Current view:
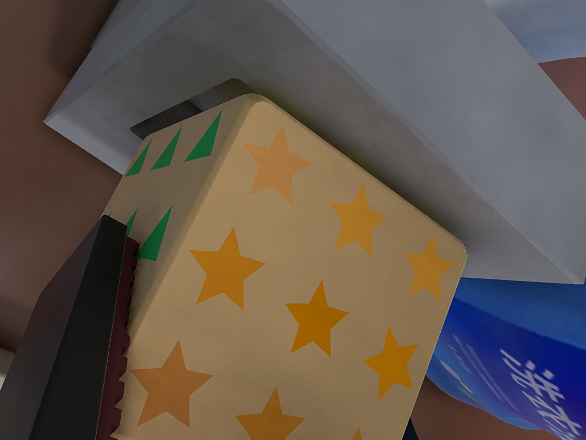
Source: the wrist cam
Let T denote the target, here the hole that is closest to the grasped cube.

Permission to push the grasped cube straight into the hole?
Not yet. Tilt the grasped cube's back end 4° toward the viewer, pivoting on its leading end. Shift the grasped cube 6.0 mm to the left and 10.2 mm away from the viewer. Then slide it straight in.

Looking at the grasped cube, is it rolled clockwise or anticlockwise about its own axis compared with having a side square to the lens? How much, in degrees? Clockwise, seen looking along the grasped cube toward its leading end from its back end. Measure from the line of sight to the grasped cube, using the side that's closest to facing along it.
27° clockwise

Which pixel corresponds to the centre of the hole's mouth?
[267, 179]

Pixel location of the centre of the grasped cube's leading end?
[293, 184]

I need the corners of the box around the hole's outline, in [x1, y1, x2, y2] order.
[127, 75, 433, 239]

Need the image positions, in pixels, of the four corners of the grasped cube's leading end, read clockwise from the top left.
[145, 132], [255, 84], [475, 247], [314, 240]

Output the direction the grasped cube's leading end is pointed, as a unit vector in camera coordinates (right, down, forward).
[0.42, -0.87, 0.26]

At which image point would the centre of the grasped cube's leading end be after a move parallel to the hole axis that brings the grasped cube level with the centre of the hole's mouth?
[297, 175]

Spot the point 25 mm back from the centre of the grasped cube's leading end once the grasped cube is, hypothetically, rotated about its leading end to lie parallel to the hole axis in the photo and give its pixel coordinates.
[244, 285]
